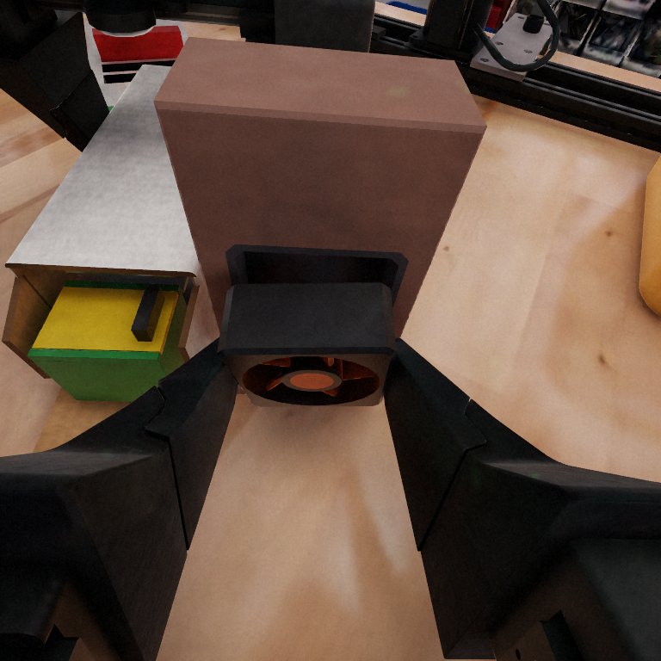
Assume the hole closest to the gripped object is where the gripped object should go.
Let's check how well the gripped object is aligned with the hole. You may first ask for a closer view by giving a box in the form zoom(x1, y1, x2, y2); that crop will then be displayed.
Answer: zoom(180, 160, 450, 430)
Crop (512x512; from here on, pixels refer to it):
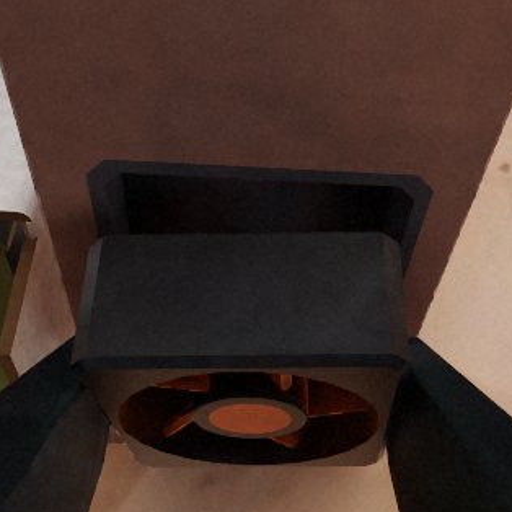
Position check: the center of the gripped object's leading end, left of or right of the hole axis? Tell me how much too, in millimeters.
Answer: 0 mm
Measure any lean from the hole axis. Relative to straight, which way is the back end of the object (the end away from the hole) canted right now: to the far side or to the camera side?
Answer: Far side
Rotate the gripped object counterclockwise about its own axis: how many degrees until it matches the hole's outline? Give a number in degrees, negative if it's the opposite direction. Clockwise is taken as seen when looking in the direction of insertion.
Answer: -6
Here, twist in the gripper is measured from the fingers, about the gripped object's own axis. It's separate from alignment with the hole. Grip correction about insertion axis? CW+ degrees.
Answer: +7°
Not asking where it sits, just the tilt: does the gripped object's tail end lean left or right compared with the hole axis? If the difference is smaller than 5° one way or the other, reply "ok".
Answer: ok
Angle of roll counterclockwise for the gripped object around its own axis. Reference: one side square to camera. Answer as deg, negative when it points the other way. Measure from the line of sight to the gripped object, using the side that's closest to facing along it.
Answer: 5
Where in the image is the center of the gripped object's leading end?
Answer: (253, 306)
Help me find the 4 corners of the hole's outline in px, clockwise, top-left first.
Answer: (102, 171), (418, 187), (365, 355), (132, 348)
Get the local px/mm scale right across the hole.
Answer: 6.2
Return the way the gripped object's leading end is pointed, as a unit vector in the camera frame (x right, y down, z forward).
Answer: [0.00, -0.88, 0.48]
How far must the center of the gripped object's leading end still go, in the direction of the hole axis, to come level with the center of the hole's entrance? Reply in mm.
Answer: 5 mm
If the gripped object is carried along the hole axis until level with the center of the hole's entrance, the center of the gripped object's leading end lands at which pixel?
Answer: (253, 281)
